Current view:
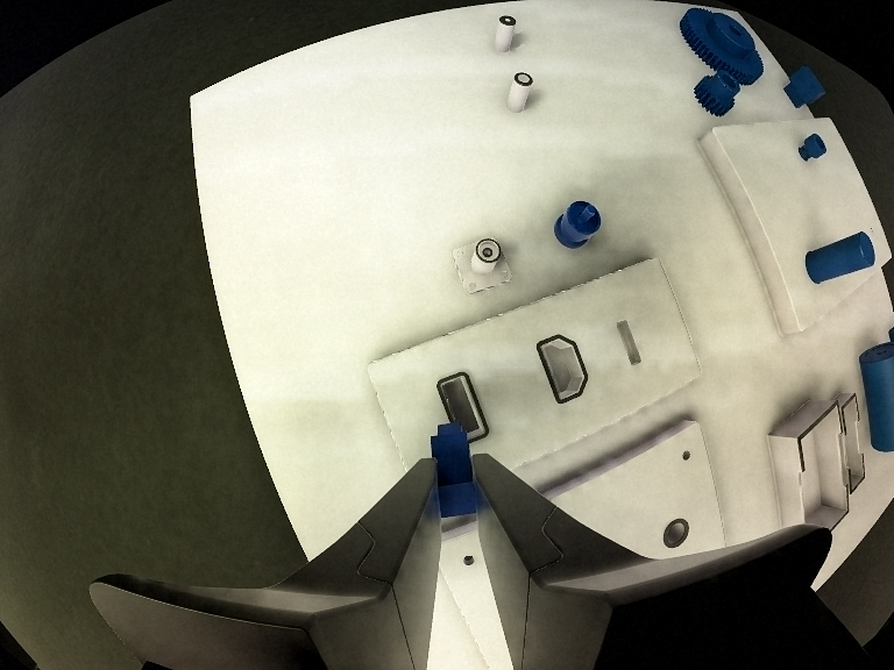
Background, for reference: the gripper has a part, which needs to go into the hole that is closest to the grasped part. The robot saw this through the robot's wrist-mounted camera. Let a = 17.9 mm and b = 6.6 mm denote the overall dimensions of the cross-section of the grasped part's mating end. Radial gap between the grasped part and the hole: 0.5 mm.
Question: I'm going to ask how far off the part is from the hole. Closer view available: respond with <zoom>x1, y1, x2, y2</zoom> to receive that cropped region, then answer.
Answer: <zoom>360, 350, 580, 570</zoom>
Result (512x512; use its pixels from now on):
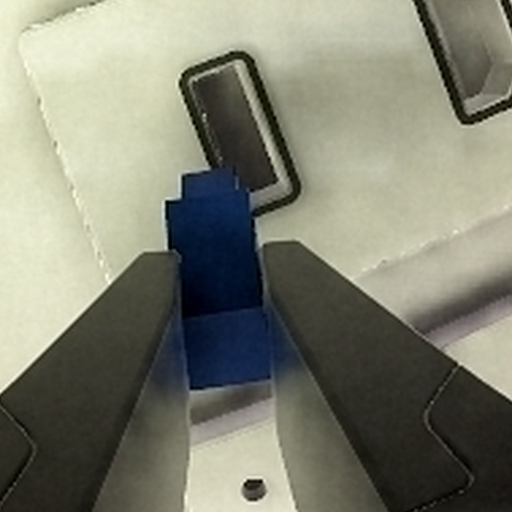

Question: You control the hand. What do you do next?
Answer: Tilt the part's back end 2 degrees right and 19 degrees up in the image, pivoting on its leading end. Twist it 10 degrees counterclockwise, as seen from its back end. Shift the part 3.7 mm right and 11.5 mm up in the image. Then push it straight in.

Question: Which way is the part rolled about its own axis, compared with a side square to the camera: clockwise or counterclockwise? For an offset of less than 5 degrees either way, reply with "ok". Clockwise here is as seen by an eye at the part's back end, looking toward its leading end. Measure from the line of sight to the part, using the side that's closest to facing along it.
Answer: Counterclockwise

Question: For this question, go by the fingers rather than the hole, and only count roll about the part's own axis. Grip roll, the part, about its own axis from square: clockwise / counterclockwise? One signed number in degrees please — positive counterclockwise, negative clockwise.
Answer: 6
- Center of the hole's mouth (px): (240, 136)
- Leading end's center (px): (220, 233)
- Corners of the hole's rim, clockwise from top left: (190, 81), (240, 61), (290, 190), (240, 210)
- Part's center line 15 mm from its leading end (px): (223, 295)
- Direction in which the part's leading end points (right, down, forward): [-0.01, -0.21, 0.98]

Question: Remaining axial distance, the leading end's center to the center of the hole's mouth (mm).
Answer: Hard to tell from nearly end-on: probably 7 to 21 mm. A side view would settle it.
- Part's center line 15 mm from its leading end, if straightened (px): (228, 254)
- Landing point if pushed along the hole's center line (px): (214, 218)
